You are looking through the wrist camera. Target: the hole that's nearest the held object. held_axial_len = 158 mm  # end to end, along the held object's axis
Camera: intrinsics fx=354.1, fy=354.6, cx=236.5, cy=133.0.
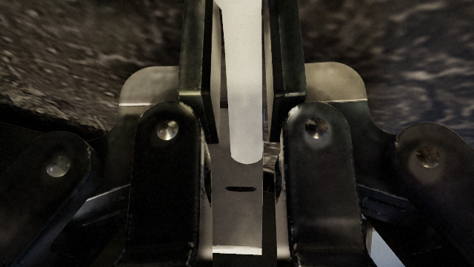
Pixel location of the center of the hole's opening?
(240, 189)
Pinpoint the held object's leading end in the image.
(247, 162)
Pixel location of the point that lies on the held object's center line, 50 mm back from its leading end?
(240, 87)
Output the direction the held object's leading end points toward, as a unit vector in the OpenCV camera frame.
[0.06, 0.52, 0.85]
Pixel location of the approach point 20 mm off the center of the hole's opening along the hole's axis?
(238, 177)
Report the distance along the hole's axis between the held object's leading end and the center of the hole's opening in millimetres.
Unclear from nearly end-on: roughly 21 to 39 mm. A side view would settle it.
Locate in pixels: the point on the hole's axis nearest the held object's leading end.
(236, 170)
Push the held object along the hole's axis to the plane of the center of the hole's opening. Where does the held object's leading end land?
(249, 182)
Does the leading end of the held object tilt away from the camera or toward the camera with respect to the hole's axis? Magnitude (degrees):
Toward, 8°
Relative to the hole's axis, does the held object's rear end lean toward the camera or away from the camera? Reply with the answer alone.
Away
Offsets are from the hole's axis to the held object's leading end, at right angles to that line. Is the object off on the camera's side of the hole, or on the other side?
the other side
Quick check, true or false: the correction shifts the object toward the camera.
True
